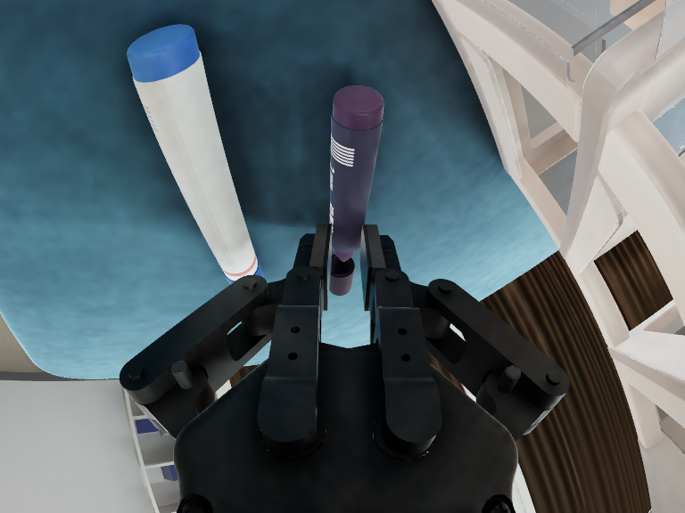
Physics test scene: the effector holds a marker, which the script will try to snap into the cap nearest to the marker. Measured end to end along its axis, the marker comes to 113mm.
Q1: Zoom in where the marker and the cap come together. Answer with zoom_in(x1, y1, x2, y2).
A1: zoom_in(300, 210, 400, 310)
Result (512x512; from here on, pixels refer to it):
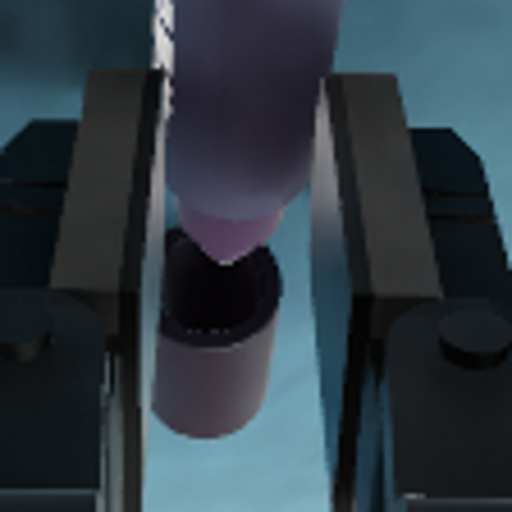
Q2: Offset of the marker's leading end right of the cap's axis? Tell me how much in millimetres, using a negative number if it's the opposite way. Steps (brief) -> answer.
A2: Leading end at (224, 258), cap at (209, 282)
Gap along the axis ≈ 7.5 mm
Pushed straight in, it lands at (222, 286)
Its miss has a component of 13.3 px right
Scale that way ≈ 8.36 px/mm
Offset = 13.3 / 8.36 = 1.6 mm
Answer: 1.6
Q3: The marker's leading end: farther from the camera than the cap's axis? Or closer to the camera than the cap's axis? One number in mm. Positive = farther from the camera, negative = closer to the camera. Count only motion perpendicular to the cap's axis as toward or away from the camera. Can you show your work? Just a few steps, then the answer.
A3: Leading end at (224, 258), cap at (209, 282)
Gap along the axis ≈ 7.5 mm
Pushed straight in, it lands at (222, 286)
Its miss has a component of 3.0 px closer to the camera
Scale that way ≈ 7.54 px/mm
Offset = 3.0 / 7.54 = 0.4 mm
Answer: -0.4
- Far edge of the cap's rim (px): (211, 235)
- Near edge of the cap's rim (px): (206, 331)
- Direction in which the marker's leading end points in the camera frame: [-0.04, 0.45, 0.89]
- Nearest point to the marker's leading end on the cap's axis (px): (210, 254)
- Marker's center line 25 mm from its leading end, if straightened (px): (230, 149)
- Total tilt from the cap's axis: 1°
